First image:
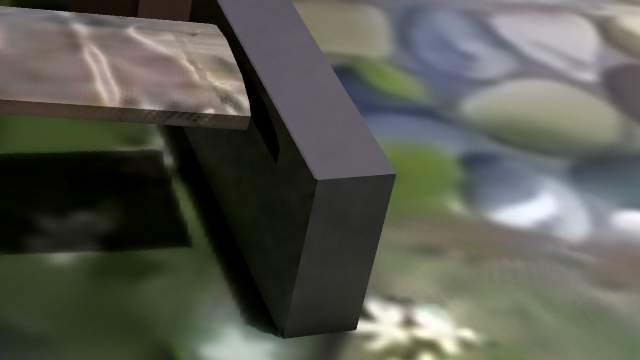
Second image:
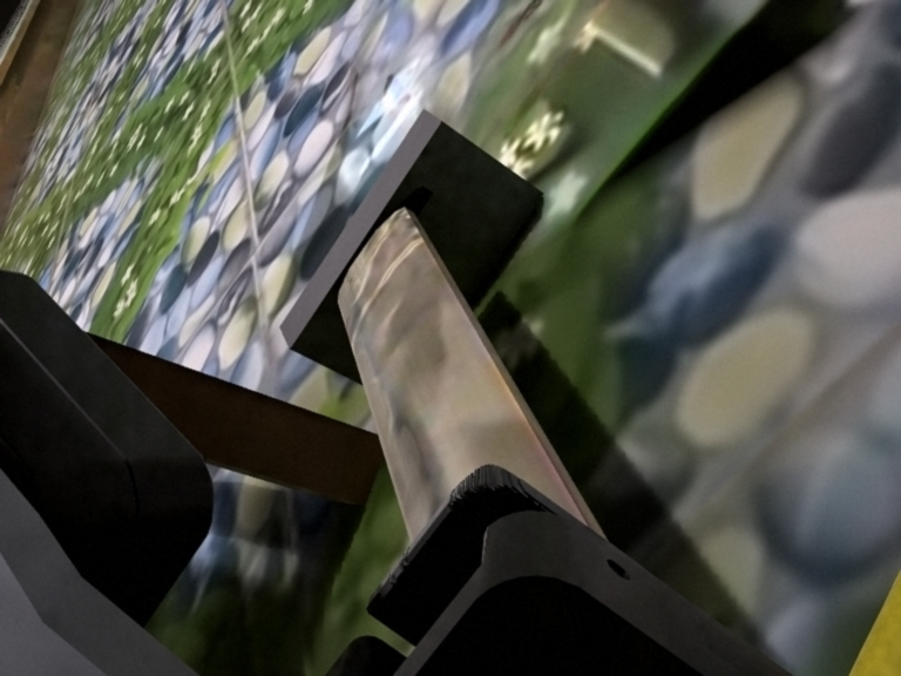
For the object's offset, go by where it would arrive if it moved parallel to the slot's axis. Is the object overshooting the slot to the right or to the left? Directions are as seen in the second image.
left
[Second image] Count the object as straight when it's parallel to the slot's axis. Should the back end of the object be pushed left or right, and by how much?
Right, 7°
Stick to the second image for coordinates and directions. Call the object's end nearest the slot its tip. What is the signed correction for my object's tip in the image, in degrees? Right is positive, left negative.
-7°
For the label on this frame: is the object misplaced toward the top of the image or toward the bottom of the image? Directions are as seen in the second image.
Bottom
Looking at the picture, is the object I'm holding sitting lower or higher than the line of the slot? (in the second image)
lower
